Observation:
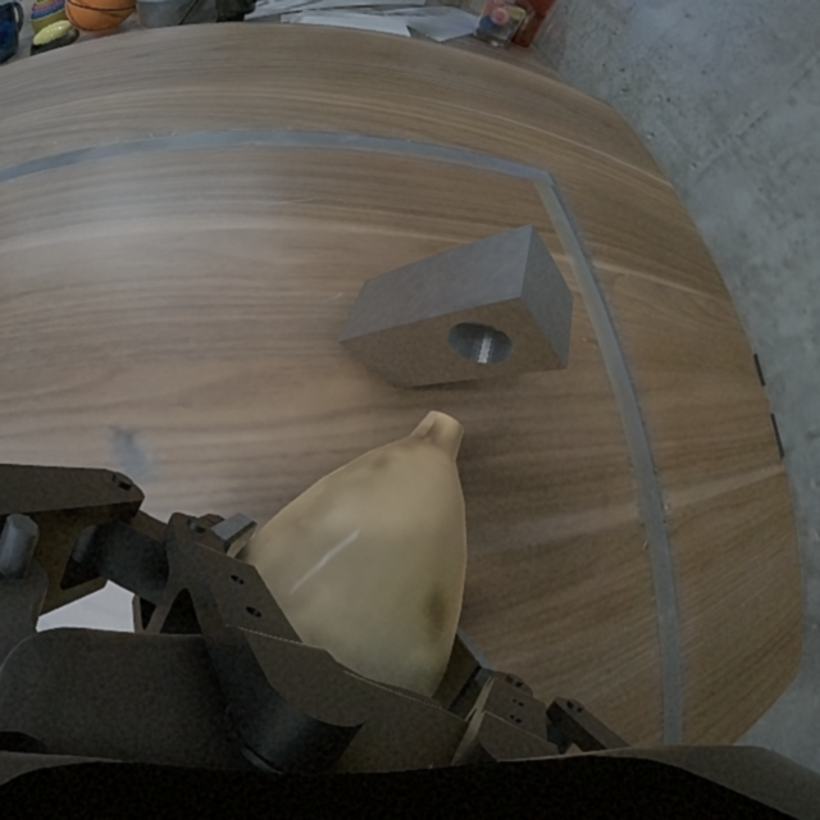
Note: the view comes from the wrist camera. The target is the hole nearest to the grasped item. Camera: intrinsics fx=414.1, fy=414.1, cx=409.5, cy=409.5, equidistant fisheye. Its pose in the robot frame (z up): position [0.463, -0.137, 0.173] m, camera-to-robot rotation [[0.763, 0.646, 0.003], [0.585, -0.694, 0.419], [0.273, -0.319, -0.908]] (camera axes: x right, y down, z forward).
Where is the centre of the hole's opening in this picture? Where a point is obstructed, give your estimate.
(479, 343)

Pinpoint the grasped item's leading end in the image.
(448, 418)

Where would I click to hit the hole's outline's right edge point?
(512, 352)

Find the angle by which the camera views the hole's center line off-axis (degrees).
55 deg

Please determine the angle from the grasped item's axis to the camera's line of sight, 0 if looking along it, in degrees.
72 deg

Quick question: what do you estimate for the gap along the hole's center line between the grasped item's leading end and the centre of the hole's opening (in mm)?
30.2 mm

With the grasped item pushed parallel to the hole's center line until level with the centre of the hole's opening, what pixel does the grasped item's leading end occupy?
(469, 341)

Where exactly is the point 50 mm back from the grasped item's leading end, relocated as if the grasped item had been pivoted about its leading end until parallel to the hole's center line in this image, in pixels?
(401, 577)

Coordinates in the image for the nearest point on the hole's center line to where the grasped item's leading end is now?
(459, 421)

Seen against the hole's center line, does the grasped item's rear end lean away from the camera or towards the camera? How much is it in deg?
Away, 5 deg

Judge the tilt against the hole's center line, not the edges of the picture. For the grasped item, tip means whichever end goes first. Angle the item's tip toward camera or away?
away

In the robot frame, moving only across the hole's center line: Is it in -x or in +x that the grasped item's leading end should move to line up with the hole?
+x

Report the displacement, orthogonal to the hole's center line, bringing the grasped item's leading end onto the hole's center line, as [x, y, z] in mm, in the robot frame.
[3.3, 1.2, 1.2]

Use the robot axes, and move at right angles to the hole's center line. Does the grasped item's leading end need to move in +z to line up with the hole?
Yes

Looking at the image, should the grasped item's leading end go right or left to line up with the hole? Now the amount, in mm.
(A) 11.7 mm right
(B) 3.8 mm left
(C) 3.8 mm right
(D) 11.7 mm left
C

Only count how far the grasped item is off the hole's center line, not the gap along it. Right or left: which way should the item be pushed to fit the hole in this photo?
It should be pushed to the right.

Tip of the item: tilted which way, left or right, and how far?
12° to the right

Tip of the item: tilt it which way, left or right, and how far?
12° to the left
